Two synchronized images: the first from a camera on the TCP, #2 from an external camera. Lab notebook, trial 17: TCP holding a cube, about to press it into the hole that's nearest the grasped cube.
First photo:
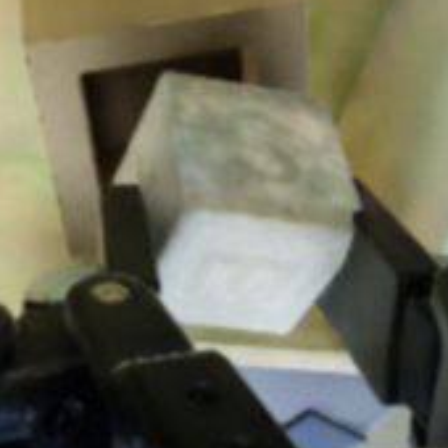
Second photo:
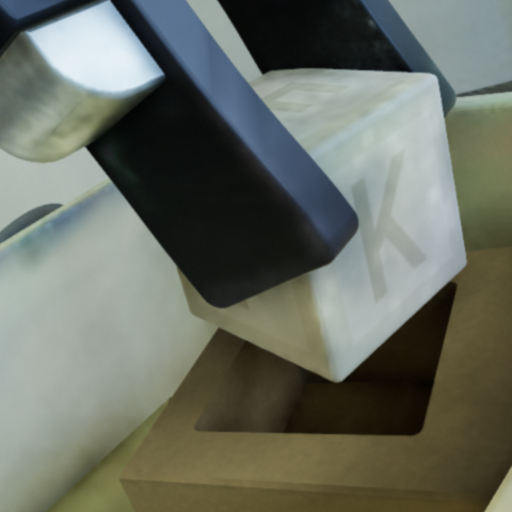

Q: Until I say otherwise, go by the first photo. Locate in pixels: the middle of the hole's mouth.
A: (174, 129)

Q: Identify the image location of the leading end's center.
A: (213, 141)

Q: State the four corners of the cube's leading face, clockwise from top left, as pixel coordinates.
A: (162, 67), (327, 95), (256, 205), (109, 184)

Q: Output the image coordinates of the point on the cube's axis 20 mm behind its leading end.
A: (231, 228)

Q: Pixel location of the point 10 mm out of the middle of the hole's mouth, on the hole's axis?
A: (181, 163)

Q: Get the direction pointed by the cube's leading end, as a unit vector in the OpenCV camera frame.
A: [-0.03, -0.75, 0.66]

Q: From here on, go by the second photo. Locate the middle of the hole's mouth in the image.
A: (330, 352)

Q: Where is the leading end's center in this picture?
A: (325, 292)

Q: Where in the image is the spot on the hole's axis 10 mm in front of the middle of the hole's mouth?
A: (307, 293)

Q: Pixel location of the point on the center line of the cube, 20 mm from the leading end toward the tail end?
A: (297, 172)

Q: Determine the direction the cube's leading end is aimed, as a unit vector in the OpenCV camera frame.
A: [0.25, 0.91, 0.32]

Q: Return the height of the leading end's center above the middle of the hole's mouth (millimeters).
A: 6.1

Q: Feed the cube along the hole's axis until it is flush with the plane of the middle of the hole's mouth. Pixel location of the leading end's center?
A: (338, 326)

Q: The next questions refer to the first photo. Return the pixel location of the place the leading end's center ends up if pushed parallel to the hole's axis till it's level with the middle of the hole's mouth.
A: (207, 121)

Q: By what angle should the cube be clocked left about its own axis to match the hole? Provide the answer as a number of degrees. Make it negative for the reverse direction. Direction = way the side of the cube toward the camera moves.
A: 24

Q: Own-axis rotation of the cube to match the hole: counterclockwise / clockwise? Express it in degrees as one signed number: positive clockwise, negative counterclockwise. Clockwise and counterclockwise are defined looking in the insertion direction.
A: -24

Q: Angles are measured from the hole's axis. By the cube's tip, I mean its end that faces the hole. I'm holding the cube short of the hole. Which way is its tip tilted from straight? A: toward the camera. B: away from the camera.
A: A

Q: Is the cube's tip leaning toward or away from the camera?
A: It's leaning toward the camera.

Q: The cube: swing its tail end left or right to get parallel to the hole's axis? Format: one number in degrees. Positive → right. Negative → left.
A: 2

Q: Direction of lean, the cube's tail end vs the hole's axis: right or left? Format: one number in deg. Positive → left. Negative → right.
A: 2

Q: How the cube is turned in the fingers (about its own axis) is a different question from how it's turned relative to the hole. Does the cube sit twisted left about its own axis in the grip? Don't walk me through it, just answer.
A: no
